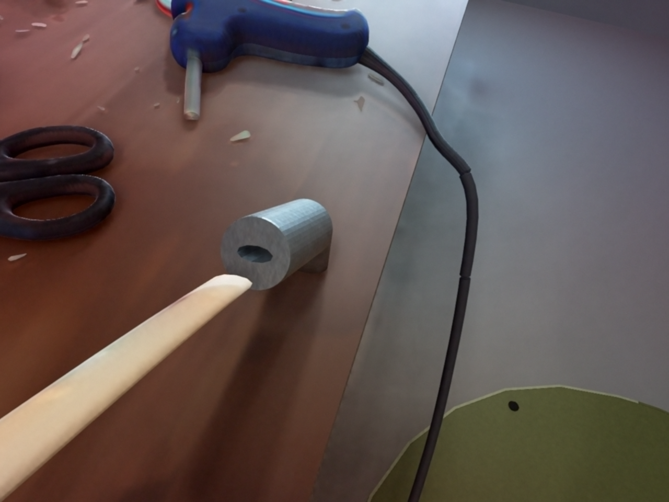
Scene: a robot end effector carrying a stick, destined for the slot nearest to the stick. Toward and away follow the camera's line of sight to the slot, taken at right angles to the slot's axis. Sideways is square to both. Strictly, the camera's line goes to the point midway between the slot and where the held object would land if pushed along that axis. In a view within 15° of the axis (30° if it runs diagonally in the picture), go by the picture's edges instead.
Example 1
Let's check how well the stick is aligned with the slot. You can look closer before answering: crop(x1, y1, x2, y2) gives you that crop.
crop(120, 190, 310, 380)
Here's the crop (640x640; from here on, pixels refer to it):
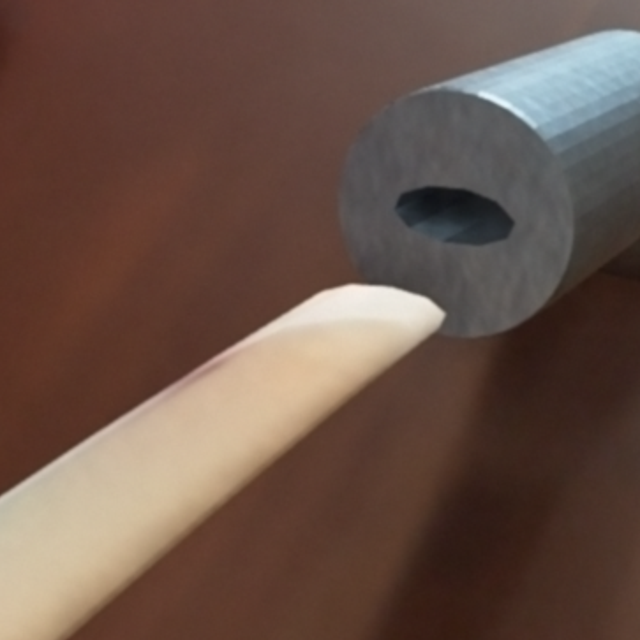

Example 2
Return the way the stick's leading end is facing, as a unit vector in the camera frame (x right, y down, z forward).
[0.27, -0.26, 0.93]

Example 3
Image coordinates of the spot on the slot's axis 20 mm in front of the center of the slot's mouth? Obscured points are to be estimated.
(337, 276)

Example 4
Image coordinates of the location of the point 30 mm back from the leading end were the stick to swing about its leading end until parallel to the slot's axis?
(139, 451)

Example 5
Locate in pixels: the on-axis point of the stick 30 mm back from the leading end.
(130, 481)

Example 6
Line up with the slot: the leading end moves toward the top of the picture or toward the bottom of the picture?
Up

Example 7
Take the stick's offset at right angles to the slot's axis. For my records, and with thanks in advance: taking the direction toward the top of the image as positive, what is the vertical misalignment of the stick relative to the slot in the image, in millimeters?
-4 mm

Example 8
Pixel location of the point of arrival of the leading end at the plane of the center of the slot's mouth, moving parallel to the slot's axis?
(474, 254)

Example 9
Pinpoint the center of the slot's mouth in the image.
(453, 215)

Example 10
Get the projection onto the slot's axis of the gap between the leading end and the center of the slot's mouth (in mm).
16 mm

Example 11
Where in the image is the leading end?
(385, 306)

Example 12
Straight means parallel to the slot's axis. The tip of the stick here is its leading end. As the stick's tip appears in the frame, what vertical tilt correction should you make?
Tip tilted down

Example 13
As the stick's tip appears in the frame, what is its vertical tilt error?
Tip tilted up

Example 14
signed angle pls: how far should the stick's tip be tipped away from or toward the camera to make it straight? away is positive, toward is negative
+3°

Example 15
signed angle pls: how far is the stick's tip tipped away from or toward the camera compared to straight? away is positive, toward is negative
-3°
